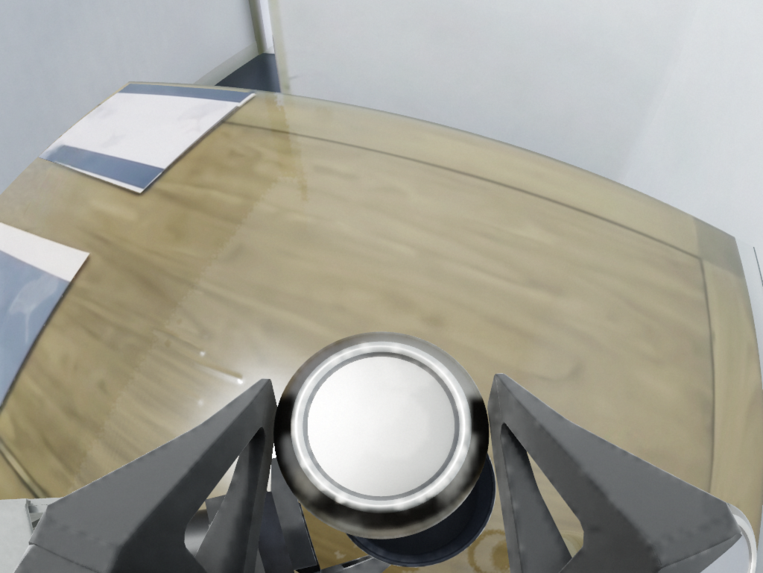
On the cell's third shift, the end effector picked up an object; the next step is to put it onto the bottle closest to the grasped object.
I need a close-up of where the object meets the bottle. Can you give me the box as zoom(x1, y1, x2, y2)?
zoom(210, 143, 640, 573)
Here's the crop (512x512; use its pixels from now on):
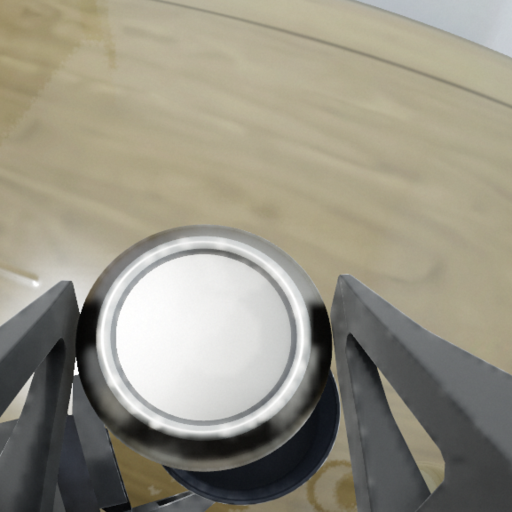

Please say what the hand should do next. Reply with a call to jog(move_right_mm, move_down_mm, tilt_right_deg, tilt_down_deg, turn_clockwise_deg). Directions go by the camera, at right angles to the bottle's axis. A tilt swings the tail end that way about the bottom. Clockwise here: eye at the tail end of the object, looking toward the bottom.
jog(11.9, 13.9, 1, 0, 0)
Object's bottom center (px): [203, 345]
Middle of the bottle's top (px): [244, 409]
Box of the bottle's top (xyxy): [144, 316, 340, 505]
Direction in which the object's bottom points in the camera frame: [0.01, 0.57, 0.82]
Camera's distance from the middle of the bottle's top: 14.6 cm
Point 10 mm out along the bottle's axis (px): [247, 405]

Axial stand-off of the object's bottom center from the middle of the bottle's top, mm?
Hard to tell when looking along the axis: about 16 to 32 mm. A look from the side would settle it.
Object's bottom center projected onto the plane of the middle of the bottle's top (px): [203, 365]
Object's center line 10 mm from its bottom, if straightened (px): [203, 335]
